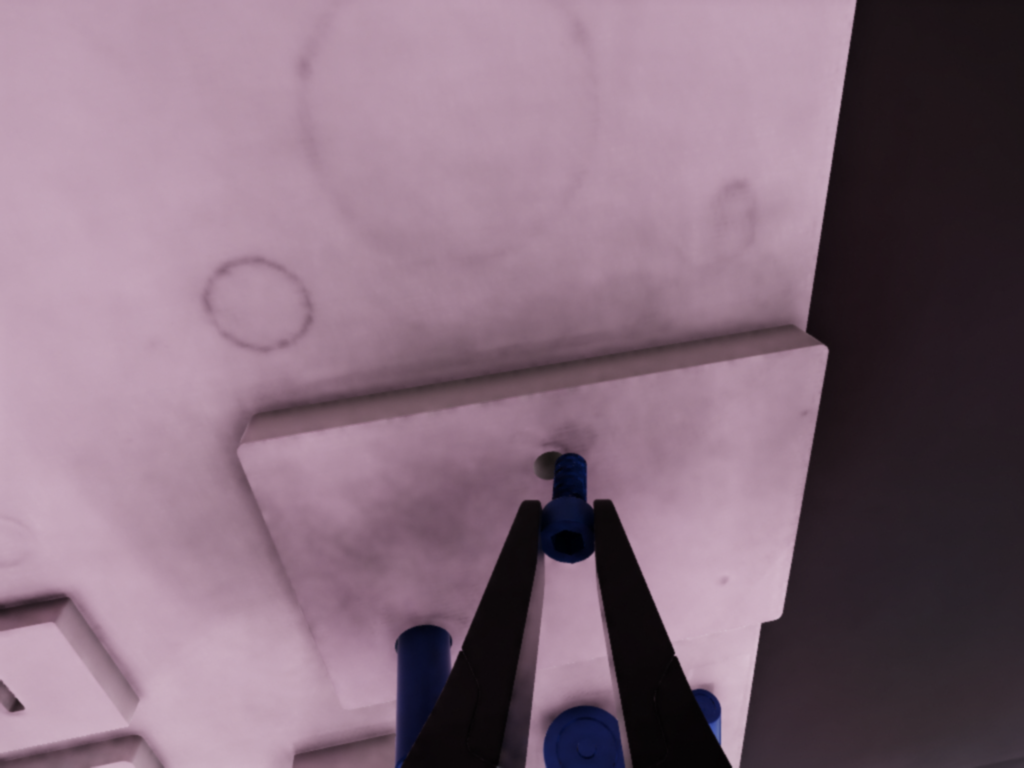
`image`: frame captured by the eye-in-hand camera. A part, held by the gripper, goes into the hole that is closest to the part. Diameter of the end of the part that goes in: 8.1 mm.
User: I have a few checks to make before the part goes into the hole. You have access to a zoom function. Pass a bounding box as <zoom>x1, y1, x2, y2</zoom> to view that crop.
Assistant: <zoom>510, 400, 670, 560</zoom>
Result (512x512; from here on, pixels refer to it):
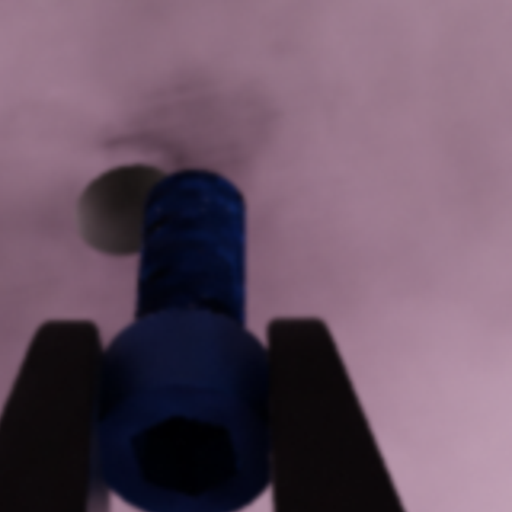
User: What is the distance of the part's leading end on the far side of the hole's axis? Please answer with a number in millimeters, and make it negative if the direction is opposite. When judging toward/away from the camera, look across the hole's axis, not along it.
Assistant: -0.9
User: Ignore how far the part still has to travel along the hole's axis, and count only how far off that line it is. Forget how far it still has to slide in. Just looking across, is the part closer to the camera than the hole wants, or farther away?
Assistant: closer
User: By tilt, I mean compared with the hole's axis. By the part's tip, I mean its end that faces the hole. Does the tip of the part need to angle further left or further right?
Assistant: Further left
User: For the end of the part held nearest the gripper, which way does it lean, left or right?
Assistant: left
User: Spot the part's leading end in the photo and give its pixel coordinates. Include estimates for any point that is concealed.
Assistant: (194, 206)
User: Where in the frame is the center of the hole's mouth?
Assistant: (129, 211)
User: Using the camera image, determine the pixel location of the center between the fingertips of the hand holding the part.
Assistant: (168, 344)
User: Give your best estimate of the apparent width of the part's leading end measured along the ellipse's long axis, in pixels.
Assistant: 102
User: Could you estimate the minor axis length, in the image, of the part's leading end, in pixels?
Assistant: 81
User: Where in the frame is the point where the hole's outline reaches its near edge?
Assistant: (113, 170)
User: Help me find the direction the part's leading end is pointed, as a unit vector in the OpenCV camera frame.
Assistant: [0.11, -0.48, 0.87]
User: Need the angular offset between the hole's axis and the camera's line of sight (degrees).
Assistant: 38
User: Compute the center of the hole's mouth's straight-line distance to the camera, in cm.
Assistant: 15.6 cm
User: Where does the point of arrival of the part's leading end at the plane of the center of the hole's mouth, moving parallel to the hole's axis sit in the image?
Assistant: (183, 181)
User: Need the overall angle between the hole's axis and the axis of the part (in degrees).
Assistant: 15
